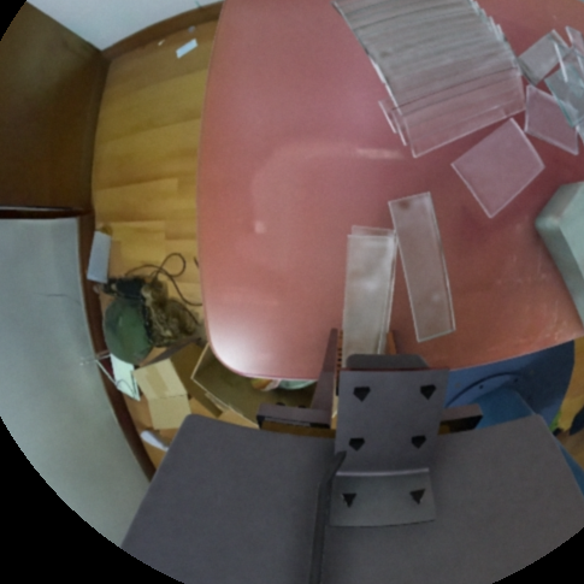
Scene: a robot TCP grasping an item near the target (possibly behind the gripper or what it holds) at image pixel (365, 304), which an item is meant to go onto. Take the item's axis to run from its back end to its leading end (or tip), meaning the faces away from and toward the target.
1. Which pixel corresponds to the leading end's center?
[366, 315]
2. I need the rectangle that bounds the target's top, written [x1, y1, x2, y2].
[336, 224, 396, 370]
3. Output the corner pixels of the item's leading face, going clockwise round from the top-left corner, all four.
[347, 234], [396, 236], [380, 377], [339, 376]
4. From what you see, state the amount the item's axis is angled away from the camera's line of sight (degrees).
27°
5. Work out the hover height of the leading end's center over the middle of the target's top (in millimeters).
8.2 mm
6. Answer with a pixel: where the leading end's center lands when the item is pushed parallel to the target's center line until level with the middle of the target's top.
[365, 311]
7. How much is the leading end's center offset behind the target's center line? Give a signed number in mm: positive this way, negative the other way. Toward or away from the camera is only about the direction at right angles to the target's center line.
4.4
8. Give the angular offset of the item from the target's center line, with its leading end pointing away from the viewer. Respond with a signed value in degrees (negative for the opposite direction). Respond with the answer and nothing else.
-7
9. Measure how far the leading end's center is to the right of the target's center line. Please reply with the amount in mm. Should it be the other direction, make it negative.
-0.8
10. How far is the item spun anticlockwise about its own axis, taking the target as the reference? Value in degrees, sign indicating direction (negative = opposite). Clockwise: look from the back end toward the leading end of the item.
3
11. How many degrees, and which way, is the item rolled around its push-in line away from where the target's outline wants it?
3° counterclockwise.
